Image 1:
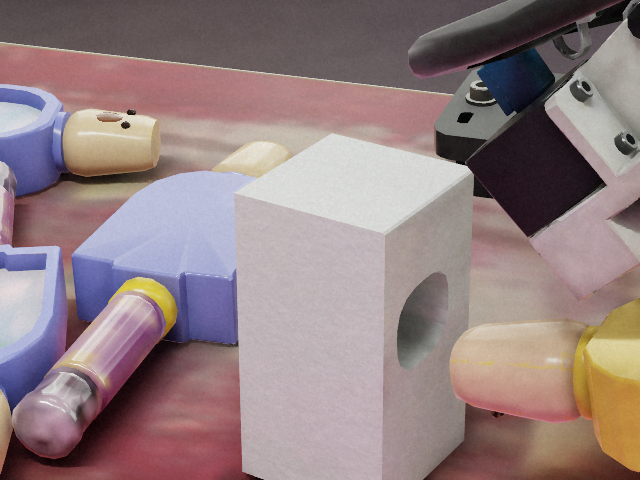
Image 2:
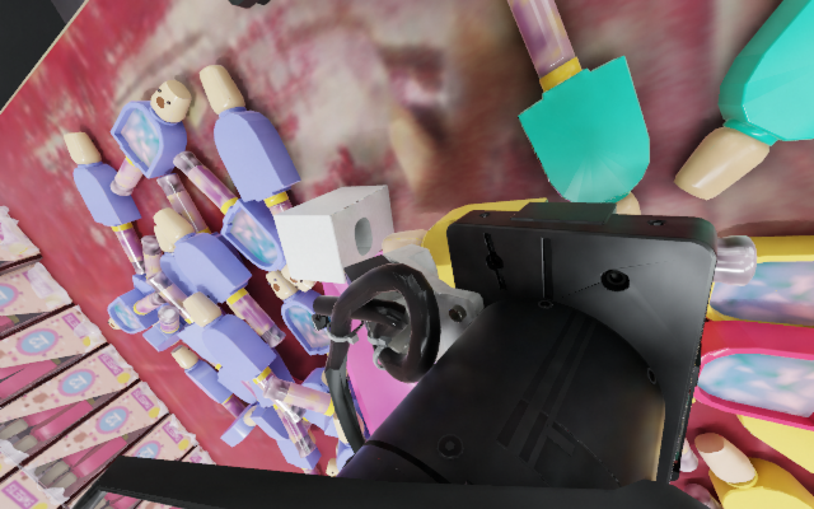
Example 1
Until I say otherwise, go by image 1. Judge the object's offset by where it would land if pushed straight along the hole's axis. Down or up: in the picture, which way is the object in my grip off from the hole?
down
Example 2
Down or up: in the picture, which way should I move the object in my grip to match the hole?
up
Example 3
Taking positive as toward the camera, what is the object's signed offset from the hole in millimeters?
+6.8 mm
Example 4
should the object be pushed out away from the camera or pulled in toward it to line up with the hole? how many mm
pushed out away from the camera, 6.8 mm
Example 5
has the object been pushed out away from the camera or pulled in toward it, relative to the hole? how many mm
pulled in toward the camera, 6.8 mm
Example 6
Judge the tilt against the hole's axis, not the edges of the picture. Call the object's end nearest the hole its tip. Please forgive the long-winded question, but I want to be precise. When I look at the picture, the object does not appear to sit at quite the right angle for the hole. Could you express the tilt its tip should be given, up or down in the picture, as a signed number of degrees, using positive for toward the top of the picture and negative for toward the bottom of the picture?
+12°
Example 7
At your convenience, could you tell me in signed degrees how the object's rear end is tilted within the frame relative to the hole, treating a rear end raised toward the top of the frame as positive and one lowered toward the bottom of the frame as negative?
+12°
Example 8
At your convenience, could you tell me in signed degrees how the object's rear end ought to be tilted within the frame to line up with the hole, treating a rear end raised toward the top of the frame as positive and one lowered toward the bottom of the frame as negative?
-12°
